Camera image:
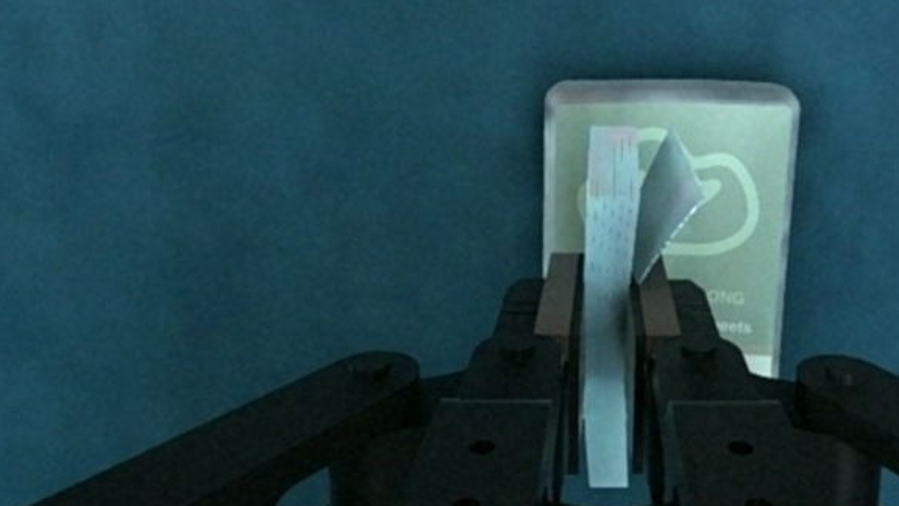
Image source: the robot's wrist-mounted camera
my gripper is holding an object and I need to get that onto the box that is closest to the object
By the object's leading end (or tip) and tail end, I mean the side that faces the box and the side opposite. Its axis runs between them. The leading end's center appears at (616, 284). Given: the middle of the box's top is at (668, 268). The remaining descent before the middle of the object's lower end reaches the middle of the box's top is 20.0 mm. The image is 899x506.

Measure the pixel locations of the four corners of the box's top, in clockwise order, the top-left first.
(553, 99), (793, 104), (772, 423), (552, 420)
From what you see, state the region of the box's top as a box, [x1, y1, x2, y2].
[552, 99, 793, 423]
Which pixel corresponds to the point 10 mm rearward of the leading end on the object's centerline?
(617, 323)
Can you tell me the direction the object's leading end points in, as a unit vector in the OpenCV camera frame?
[-0.02, -0.56, 0.83]
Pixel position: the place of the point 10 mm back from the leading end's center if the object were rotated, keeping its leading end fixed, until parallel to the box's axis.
(617, 306)
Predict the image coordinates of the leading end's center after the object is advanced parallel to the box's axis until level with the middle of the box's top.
(616, 248)
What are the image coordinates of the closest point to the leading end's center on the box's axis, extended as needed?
(674, 307)
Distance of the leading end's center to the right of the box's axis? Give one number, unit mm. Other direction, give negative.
-10.8
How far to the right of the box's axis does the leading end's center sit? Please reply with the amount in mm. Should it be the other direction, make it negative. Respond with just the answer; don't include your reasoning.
-10.8
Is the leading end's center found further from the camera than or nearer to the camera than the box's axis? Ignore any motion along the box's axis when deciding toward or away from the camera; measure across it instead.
nearer
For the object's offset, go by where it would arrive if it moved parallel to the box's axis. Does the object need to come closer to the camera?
No.
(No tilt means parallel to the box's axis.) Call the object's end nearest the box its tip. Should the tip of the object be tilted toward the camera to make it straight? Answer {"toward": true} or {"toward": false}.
{"toward": false}
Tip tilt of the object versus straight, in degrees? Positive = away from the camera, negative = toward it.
-22°
